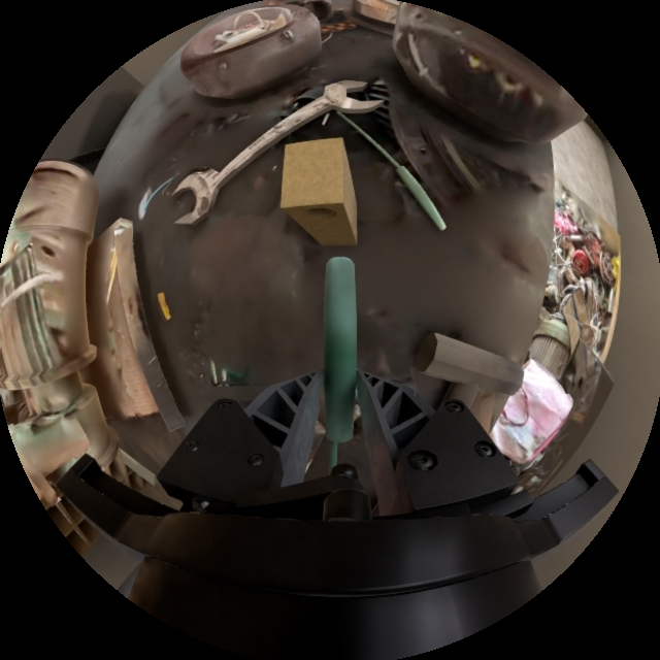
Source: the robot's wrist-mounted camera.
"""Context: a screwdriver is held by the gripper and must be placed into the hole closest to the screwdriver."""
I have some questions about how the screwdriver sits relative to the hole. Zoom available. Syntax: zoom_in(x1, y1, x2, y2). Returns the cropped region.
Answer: zoom_in(290, 180, 510, 400)
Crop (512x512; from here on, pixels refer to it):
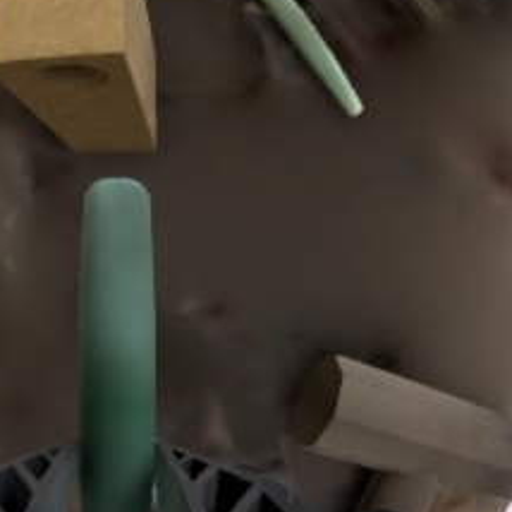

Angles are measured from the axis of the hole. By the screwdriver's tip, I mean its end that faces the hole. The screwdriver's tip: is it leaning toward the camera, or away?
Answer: away

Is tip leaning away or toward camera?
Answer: away

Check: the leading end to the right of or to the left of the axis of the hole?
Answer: Right

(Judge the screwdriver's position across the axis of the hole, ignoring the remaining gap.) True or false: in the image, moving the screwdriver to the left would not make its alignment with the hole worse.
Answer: True

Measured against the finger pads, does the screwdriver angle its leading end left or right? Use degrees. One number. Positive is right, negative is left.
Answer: 0

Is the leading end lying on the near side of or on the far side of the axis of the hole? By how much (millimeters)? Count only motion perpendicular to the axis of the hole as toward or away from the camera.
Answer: Far side, 4.3 mm
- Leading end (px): (116, 180)
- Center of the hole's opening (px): (70, 78)
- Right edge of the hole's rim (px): (109, 78)
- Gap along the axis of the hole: 22.0 mm
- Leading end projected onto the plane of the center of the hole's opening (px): (116, 84)
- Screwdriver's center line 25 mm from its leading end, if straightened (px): (115, 296)
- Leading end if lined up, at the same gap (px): (68, 177)
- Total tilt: 8°
